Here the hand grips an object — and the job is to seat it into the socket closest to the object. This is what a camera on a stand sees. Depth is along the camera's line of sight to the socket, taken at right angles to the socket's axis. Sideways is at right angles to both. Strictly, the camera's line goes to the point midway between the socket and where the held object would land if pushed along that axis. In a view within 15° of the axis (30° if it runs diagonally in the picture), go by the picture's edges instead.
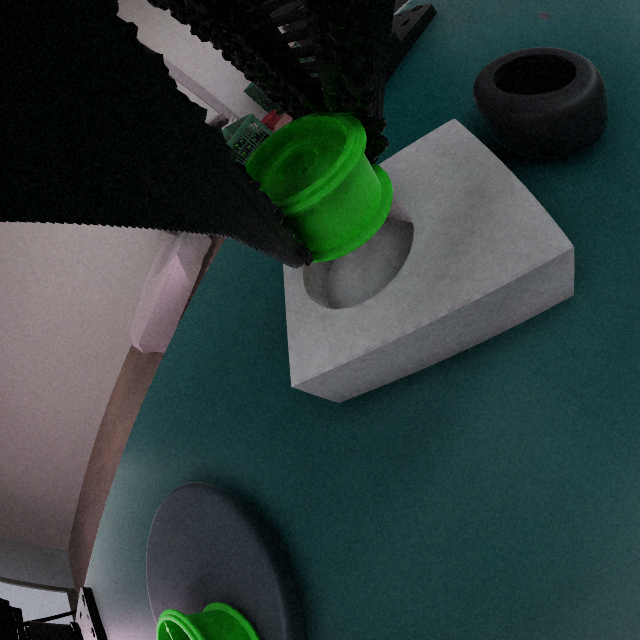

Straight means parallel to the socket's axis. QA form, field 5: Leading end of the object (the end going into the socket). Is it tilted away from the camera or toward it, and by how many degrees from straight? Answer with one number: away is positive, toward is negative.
10.7°

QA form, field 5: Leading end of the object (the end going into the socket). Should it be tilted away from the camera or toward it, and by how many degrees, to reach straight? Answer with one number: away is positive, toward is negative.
-10.7°

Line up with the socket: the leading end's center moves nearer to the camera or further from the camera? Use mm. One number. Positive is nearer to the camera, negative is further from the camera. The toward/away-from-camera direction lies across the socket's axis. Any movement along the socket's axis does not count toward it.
3

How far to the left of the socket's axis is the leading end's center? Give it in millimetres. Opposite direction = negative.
-4

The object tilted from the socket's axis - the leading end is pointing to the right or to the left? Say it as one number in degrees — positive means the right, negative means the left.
-6.0

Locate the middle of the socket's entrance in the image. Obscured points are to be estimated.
[353, 248]

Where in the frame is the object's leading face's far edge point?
[306, 184]

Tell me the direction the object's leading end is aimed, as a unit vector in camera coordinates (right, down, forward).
[0.47, 0.33, 0.82]

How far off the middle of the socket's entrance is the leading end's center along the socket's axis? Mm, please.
12 mm

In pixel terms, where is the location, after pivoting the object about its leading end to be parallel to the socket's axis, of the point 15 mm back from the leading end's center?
[296, 174]

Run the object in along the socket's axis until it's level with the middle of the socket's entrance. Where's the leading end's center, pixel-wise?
[359, 234]
